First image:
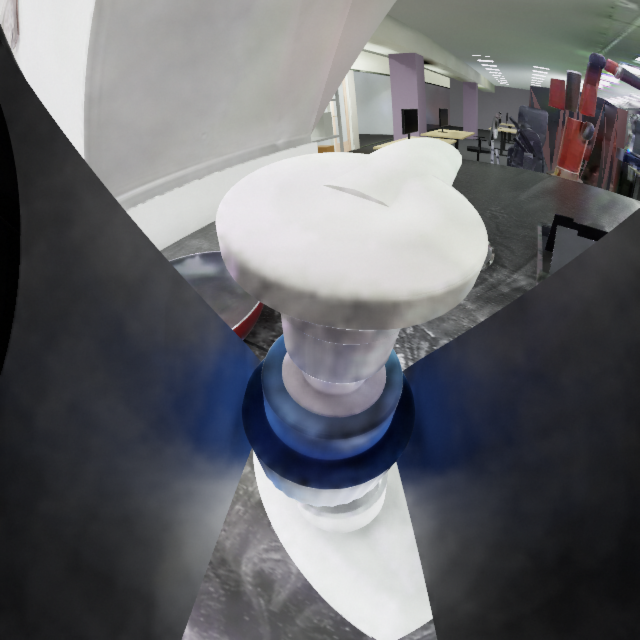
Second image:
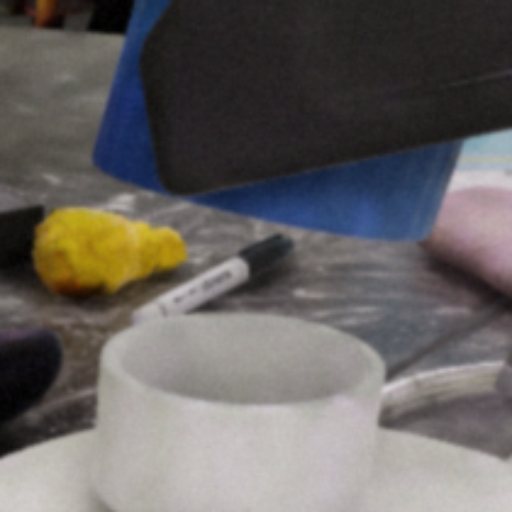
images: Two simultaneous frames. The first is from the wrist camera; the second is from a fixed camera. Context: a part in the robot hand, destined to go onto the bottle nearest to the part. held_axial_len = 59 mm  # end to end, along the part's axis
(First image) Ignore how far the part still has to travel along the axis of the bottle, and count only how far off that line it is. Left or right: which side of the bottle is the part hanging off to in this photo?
left

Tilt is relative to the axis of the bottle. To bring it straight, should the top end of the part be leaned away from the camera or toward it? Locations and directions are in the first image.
Lean it 13 degrees away from the camera.

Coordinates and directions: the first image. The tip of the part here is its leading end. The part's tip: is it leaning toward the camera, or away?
away

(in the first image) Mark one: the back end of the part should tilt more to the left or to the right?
left

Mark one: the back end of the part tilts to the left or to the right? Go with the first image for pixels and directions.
right
